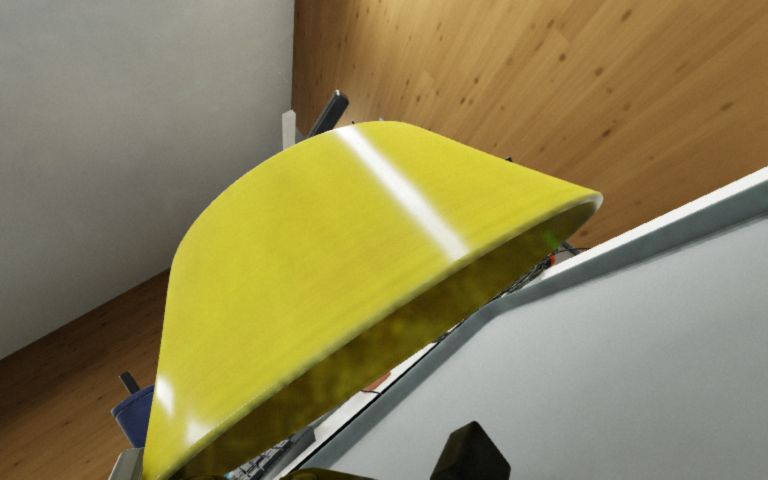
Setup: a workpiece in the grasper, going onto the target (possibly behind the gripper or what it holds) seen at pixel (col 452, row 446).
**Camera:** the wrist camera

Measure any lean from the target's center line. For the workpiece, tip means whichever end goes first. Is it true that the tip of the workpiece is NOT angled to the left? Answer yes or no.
no

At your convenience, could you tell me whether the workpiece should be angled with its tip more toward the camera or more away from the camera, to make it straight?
Away

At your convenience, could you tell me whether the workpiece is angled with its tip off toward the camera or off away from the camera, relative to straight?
Toward

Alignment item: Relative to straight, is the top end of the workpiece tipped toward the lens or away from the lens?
The top end is tipped 9° away from the lens.

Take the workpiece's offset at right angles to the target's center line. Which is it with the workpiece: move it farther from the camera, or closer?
Move it farther from the camera, 3.6 mm.

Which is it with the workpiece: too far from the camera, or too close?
Too close to the camera, 3.6 mm.

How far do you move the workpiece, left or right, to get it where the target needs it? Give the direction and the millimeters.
4.4 mm left

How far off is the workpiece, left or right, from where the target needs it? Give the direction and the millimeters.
4.4 mm right
